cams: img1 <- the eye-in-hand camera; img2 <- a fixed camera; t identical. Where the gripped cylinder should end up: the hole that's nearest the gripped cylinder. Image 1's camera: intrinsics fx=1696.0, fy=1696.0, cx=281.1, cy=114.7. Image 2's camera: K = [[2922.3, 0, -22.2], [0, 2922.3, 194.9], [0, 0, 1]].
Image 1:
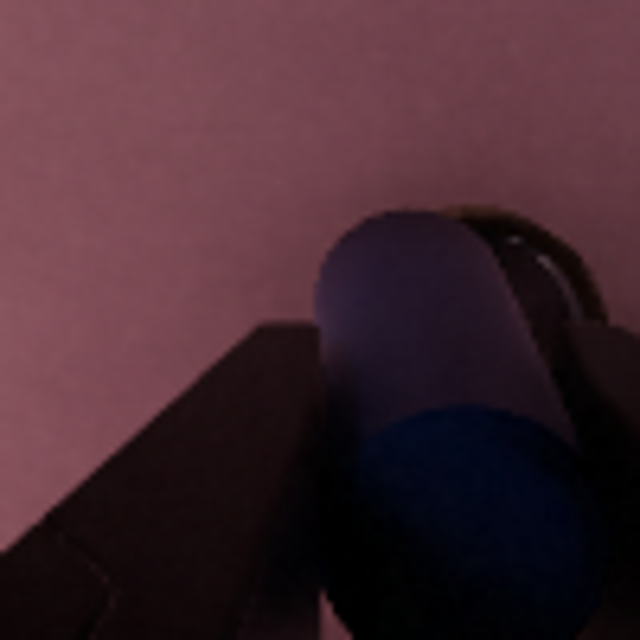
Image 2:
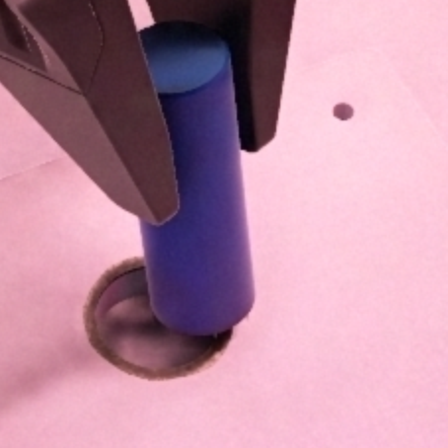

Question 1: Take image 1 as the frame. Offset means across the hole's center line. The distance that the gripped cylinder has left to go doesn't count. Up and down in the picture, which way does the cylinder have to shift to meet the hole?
Down
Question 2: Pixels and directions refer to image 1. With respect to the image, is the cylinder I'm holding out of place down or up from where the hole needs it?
up
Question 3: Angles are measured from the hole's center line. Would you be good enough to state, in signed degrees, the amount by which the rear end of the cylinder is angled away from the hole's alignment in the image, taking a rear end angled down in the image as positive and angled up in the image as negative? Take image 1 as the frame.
+13°
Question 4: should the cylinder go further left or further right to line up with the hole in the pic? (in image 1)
further right
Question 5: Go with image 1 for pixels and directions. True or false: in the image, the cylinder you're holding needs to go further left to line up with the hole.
False
